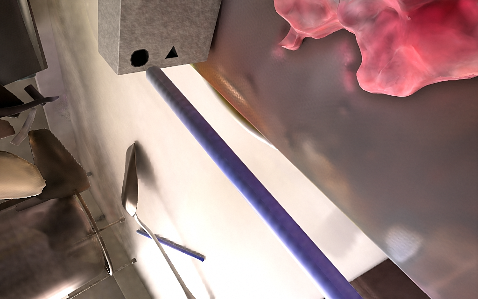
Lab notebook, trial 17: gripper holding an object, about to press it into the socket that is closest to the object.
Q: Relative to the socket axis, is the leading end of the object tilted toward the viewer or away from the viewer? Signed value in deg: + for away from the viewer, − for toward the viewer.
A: 10.4

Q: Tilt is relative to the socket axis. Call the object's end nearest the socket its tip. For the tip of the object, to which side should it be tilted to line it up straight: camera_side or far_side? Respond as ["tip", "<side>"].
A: ["tip", "camera_side"]

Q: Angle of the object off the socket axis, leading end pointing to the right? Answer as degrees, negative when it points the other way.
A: 1.1

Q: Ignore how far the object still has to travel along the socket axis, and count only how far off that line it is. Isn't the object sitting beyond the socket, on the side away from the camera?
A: Yes

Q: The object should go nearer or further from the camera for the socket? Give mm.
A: Nearer, 1.7 mm.
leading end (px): x=152, y=72
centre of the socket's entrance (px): x=139, y=58
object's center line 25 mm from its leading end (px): x=176, y=100
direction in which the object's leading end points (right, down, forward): [-0.55, -0.60, 0.59]
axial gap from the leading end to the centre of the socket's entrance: 9.6 mm
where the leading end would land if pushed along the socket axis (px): x=141, y=60
